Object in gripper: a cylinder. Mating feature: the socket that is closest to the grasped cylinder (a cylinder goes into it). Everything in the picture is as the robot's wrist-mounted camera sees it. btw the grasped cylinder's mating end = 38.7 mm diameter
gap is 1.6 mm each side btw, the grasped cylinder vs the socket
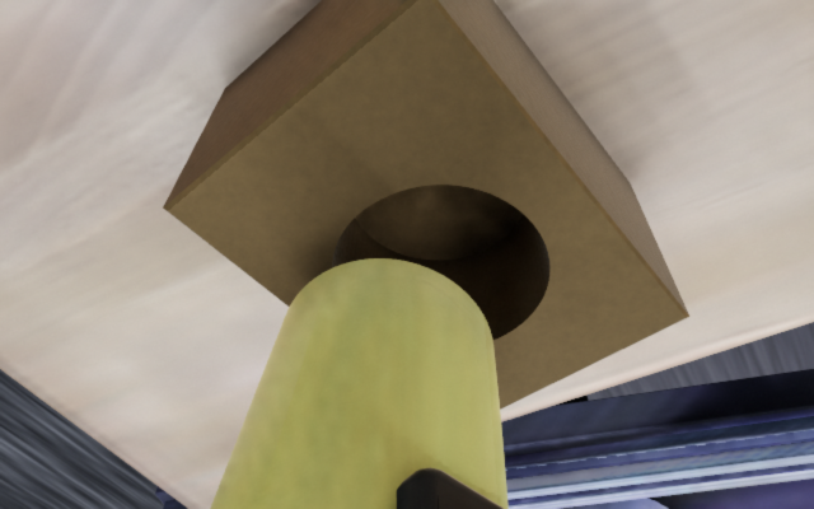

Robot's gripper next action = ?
Swing the cylinder's tail end 10° to the far side, pivoting on its leading end. Move the cylinder 9.8 mm right and 4.8 mm to the near side. Then push it straight in.
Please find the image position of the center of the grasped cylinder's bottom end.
[387, 350]
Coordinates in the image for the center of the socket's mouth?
[440, 276]
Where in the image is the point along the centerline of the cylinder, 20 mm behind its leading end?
[378, 427]
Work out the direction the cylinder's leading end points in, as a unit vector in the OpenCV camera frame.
[0.05, -0.48, 0.88]
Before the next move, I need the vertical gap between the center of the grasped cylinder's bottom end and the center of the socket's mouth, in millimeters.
15.0
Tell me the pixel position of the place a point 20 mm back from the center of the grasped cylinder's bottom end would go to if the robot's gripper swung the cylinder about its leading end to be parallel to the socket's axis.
[383, 443]
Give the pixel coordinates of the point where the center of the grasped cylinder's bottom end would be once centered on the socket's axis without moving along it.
[443, 331]
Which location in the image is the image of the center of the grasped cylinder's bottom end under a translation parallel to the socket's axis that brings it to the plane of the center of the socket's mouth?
[390, 294]
